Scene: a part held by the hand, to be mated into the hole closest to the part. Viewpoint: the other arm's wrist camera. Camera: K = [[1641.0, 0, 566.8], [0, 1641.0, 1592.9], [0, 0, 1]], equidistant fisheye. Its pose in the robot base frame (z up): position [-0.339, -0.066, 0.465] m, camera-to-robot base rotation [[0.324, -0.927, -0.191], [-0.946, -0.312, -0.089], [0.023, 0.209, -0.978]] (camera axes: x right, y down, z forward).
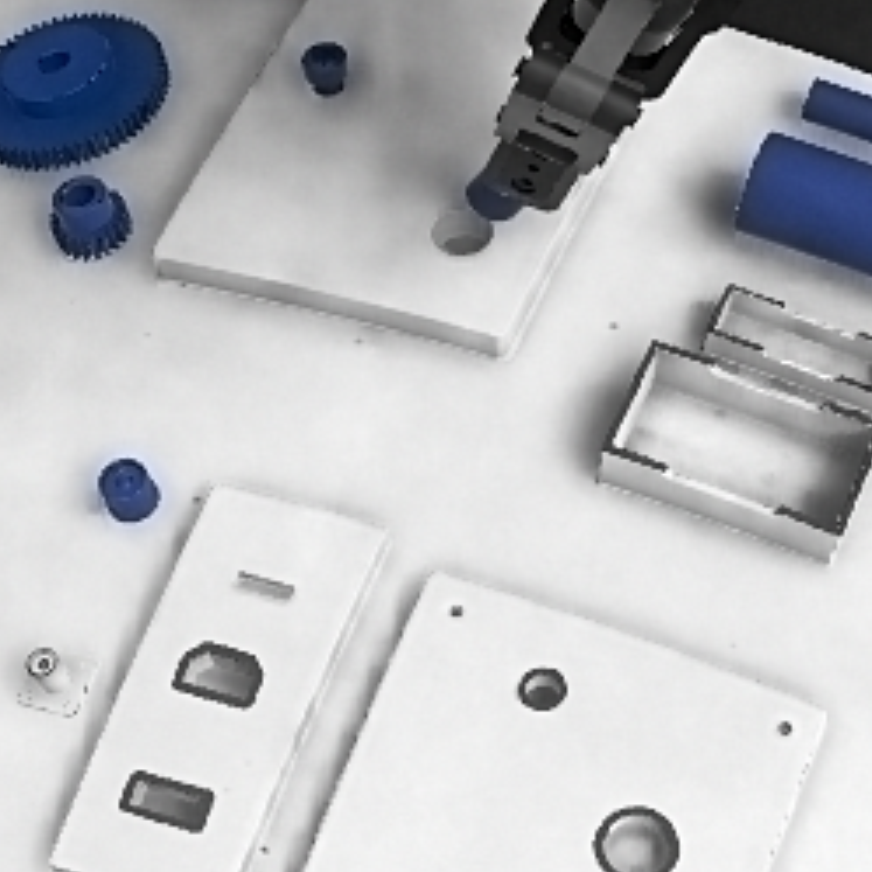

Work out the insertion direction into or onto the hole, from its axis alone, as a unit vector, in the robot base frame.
[0.00, 0.00, -1.00]
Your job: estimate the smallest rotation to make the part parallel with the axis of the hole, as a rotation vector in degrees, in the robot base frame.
[-26, -7, 0]
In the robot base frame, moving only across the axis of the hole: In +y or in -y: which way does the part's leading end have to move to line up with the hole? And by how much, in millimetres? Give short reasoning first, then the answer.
Move right ≈ -8.6 mm, along [0.37, -0.93, 0.00]
Move away from the camera ≈ -6.3 mm, along [0.93, 0.37, 0.00]
y: -8.6 × -0.93 + -6.3 × 0.37 = 5.7 mm
Final answer: 5.7 mm +y
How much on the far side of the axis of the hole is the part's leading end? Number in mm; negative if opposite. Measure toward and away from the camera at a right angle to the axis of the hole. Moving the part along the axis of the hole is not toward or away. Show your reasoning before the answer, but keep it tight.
Leading end at (492, 199), hole at (461, 232)
Gap along the axis ≈ 7.6 mm
Pushed straight in, it lands at (492, 214)
Its miss has a component of 16.7 px away from the camera
Scale that way ≈ 2.64 px/mm
Offset = 16.7 / 2.64 = 6.3 mm
Final answer: 6.3
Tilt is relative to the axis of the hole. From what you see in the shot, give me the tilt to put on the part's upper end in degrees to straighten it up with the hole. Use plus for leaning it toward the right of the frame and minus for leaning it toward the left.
-27°
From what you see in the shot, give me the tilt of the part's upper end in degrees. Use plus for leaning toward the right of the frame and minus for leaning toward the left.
27°
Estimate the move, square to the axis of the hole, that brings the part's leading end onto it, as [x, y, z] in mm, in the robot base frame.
[-9.1, 5.7, 0.0]
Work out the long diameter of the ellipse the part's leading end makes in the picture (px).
57
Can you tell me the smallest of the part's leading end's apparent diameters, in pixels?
41
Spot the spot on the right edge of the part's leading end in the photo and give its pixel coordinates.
(518, 204)
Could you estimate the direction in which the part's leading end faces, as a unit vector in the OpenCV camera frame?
[-0.48, -0.21, 0.85]
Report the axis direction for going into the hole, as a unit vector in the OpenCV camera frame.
[-0.02, -0.21, 0.98]
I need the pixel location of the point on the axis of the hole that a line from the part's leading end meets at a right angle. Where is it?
(460, 217)
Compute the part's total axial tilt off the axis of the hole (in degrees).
27
